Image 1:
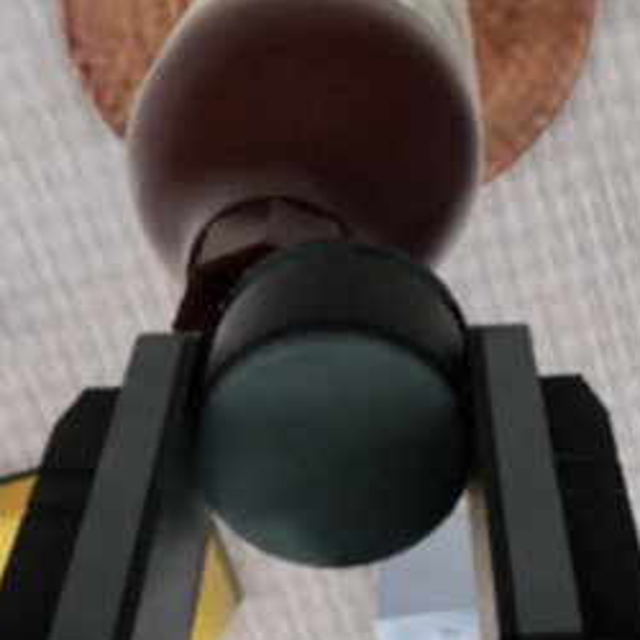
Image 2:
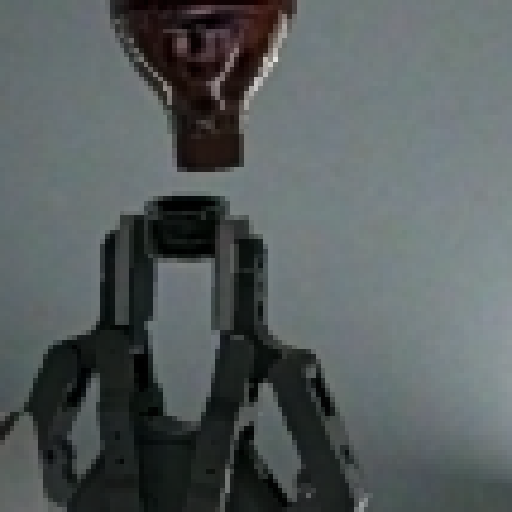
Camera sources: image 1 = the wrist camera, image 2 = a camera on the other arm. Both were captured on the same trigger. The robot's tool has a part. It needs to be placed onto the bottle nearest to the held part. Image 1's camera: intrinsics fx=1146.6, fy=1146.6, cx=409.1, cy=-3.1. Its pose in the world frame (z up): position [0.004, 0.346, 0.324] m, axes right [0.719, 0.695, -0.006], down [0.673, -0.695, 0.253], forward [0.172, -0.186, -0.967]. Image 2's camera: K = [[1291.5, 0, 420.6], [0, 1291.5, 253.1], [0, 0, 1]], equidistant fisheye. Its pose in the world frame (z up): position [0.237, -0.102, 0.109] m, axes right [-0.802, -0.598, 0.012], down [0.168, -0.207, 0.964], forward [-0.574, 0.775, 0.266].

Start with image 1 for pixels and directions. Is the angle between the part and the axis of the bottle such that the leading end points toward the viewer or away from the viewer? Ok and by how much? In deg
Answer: 1° toward
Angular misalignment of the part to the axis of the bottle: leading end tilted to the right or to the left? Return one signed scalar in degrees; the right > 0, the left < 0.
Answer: -1
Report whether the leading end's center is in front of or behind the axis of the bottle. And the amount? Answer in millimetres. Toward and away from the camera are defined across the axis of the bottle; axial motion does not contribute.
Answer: 6.7 mm in front
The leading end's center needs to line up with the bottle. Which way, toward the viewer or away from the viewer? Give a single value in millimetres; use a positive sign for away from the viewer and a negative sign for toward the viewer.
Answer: +6.7
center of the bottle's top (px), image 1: (265, 326)
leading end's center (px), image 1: (340, 354)
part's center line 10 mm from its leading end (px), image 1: (336, 408)
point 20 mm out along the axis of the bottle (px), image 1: (242, 422)
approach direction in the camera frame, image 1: [0.01, -0.25, 0.97]
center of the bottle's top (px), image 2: (209, 165)
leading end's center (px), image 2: (185, 203)
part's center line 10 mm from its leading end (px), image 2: (186, 231)
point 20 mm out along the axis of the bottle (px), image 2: (212, 223)
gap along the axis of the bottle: 14.3 mm
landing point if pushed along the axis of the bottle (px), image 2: (183, 162)
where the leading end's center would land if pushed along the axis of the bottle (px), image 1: (348, 292)
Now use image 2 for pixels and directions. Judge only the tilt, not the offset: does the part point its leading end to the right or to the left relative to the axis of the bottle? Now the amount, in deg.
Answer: 1° right
